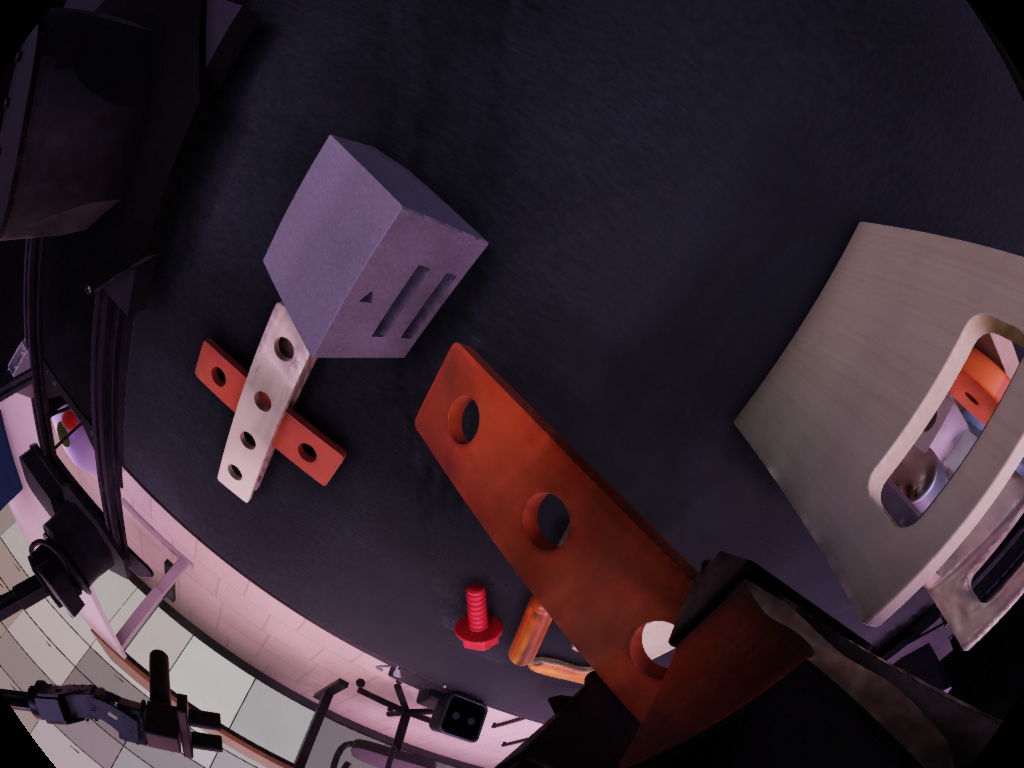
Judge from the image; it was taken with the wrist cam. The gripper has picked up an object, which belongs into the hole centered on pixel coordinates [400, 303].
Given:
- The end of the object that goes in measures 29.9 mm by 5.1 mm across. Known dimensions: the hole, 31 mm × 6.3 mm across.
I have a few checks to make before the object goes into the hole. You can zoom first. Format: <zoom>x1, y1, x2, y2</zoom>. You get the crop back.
<zoom>170, 208, 730, 768</zoom>
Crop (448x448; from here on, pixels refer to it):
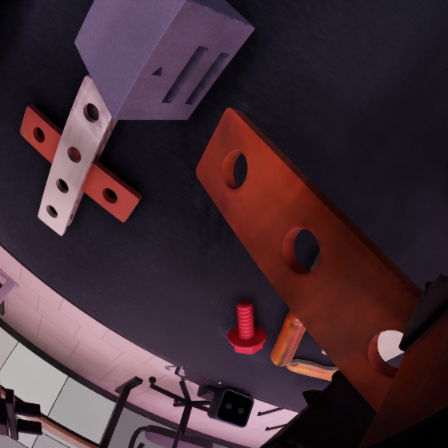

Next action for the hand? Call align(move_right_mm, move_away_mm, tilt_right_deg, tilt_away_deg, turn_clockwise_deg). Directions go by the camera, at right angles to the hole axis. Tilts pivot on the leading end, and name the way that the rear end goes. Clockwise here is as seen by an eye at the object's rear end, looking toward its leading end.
align(5.9, 3.2, -1, 22, 2)

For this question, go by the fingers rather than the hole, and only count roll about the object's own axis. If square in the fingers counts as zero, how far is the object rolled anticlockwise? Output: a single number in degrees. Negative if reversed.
1
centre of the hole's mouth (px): [184, 76]
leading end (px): [215, 141]
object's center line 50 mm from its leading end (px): [295, 240]
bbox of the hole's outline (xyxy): [161, 45, 208, 103]
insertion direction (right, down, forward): [-0.62, -0.72, 0.30]
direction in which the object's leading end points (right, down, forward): [-0.55, -0.55, 0.63]
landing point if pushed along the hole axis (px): [170, 81]
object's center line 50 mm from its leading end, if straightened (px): [303, 250]
